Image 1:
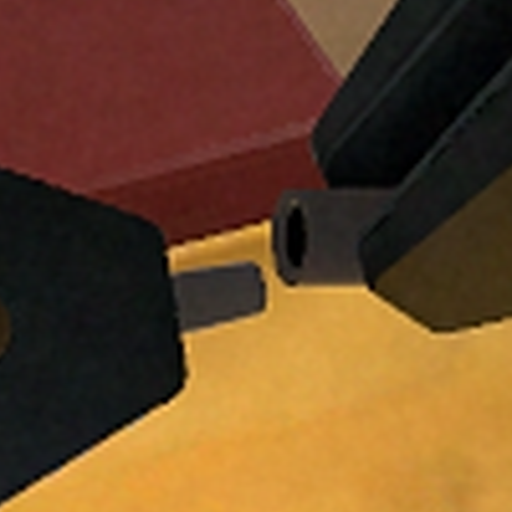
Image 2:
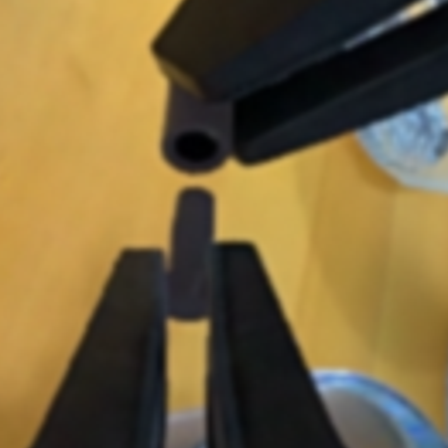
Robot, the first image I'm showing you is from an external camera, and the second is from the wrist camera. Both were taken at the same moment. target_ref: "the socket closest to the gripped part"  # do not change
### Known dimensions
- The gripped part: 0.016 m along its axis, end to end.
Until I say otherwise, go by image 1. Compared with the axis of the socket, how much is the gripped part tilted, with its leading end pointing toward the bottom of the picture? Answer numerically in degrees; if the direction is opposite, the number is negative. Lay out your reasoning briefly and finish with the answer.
Leading end at (255,287)
10 mm back along its center line: (148,309)
If it were straight, that would be at (145,290)
The difference has a component of 19.8 px toward the bottom of the picture
At about 12.14 px/mm, that's 19.8 / 12.14 = 1.6 mm
Its rear end leans asin(1.6 / 10) = 9° that way, so its leading end points toward the top of the picture
Answer: -9

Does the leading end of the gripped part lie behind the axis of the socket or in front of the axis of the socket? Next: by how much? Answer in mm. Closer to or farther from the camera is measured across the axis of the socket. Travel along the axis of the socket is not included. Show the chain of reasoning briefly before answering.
Image 1: leading end at (255,287), socket at (290,237)
Image 2: leading end at (195,197), socket at (195,150)
Let g be the gap along the axis, d the offset away from image 1's camera, and s the offset downward in image 1
s ≈ 4.1 mm
In image 1 it looks 2.9 mm out along the axis: 0.91 g + 0.4 d - 0.01 s = 2.9
In image 2 it looks 0.6 mm across the axis (right is positive): -0.98 d - 0.19 s = 0.6
Solving: g = 3.9 mm, d = -1.4 mm
Answer: In front, 1.4 mm

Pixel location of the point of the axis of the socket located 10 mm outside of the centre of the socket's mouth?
(182,239)

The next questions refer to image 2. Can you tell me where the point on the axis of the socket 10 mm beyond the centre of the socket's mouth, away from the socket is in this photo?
(190,206)

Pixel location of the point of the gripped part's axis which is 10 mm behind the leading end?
(189,264)

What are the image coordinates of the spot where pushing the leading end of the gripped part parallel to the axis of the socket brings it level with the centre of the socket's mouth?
(197,176)

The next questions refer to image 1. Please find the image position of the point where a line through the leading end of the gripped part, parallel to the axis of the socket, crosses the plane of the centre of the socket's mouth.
(297,286)

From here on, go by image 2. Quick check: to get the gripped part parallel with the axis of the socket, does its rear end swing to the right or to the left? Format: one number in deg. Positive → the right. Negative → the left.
0

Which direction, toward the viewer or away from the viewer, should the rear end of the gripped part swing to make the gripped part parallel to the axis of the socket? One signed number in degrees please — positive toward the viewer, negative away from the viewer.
10

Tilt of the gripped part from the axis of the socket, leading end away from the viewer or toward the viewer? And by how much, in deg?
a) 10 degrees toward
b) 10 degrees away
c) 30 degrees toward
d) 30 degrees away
a
